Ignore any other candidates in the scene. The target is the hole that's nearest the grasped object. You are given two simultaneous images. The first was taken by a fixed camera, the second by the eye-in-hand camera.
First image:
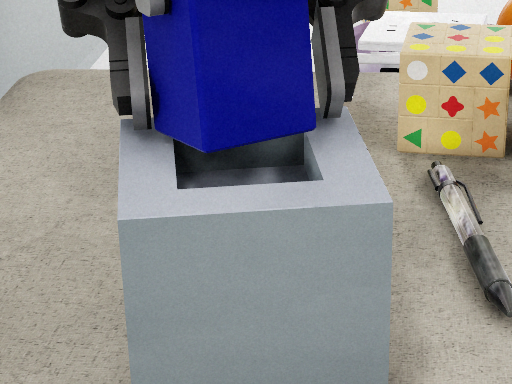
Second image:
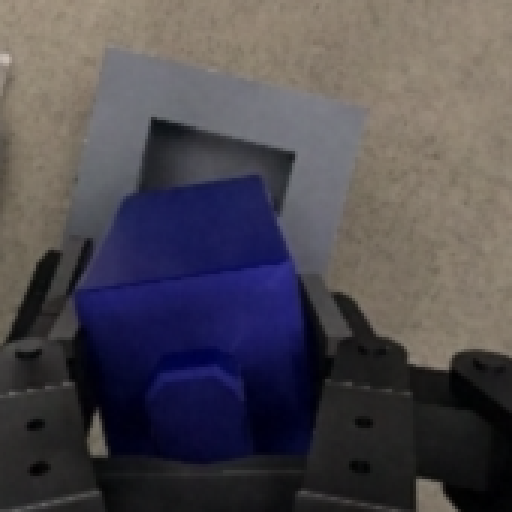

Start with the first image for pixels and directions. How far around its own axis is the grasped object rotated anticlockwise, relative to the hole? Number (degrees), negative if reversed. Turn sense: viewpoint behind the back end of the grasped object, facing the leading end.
+23

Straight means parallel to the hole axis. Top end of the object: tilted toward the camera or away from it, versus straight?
Away

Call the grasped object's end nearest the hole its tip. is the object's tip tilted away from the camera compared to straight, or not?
no

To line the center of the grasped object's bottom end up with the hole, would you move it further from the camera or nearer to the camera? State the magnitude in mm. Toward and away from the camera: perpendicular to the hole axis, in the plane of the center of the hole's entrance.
Nearer, 12.7 mm

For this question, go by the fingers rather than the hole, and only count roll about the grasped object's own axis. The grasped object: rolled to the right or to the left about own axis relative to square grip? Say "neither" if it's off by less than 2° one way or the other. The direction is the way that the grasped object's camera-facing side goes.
Right

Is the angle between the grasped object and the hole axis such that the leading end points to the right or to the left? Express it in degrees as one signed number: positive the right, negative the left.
+3

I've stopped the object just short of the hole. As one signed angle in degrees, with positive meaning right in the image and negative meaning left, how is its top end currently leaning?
-3°

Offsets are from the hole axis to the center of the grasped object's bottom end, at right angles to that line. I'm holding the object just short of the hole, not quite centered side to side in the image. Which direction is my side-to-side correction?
Rightward.

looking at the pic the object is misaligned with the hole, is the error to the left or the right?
to the left
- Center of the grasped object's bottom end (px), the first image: [234, 130]
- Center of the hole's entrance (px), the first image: [244, 156]
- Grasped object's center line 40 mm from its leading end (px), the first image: [224, 20]
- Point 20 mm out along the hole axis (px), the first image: [242, 103]
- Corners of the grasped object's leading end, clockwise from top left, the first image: [153, 130], [259, 109], [318, 130], [205, 154]
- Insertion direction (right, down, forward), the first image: [0.03, 0.91, 0.42]
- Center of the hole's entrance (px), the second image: [206, 206]
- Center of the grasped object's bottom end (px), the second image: [203, 249]
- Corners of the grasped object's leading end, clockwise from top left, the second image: [123, 194], [261, 172], [280, 302], [149, 321]
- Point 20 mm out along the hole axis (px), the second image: [205, 215]
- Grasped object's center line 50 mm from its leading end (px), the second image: [201, 317]
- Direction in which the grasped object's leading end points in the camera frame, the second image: [0.02, -0.21, 0.98]
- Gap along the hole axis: 5.1 mm
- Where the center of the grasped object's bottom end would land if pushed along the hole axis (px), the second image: [204, 246]
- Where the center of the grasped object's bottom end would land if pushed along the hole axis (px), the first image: [234, 143]
